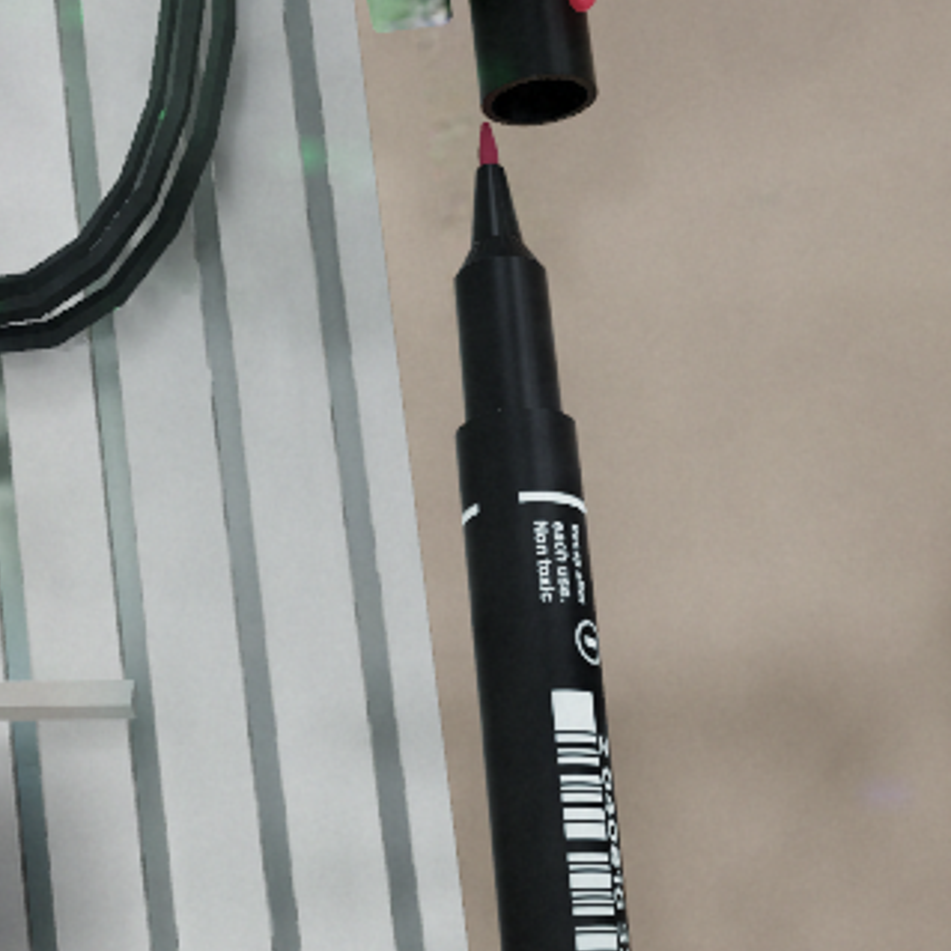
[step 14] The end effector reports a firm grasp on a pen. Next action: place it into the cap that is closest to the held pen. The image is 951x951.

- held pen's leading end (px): (485, 122)
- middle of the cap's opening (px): (539, 101)
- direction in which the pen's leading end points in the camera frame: [-0.08, -0.96, 0.27]
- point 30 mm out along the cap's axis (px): (579, 417)
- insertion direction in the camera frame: [-0.11, -0.98, 0.14]
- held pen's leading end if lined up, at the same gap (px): (539, 104)
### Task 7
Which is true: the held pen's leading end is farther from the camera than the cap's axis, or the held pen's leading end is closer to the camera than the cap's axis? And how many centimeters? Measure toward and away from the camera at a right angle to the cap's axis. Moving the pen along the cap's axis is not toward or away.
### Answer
farther, 0.2 cm
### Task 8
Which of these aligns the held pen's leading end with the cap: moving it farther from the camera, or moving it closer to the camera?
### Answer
closer
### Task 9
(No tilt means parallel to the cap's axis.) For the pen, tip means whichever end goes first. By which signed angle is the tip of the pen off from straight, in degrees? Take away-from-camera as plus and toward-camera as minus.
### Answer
+8°
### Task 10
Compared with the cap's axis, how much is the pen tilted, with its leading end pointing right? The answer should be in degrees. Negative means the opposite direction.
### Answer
1
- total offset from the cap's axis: 0.6 cm
